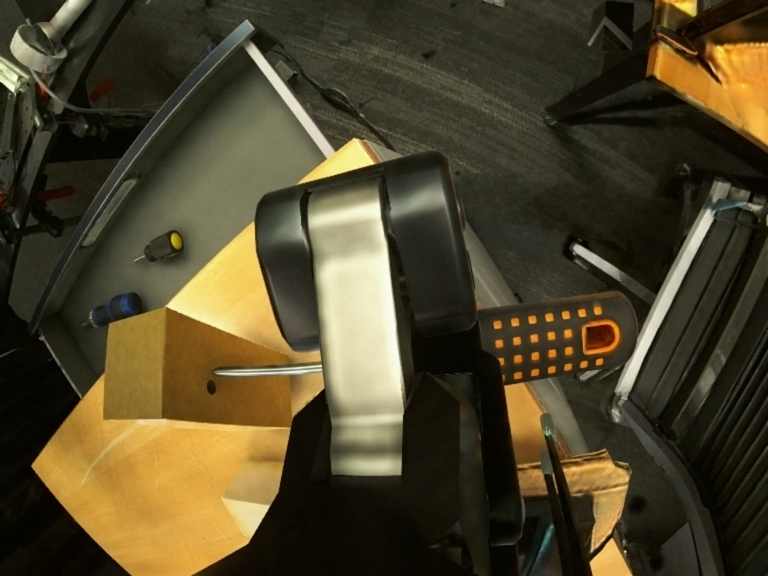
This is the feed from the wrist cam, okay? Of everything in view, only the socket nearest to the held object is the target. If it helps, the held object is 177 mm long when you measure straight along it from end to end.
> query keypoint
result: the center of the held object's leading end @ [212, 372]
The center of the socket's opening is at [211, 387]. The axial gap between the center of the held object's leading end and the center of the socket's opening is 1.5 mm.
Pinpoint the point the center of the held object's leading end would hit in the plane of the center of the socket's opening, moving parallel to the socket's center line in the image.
[209, 372]
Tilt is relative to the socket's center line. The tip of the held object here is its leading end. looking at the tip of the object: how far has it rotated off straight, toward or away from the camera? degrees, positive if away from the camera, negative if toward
-5°
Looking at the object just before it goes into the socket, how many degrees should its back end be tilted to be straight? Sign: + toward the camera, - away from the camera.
+5°
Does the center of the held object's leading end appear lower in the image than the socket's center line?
No
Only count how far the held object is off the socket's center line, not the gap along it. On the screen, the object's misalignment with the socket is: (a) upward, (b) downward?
(a) upward
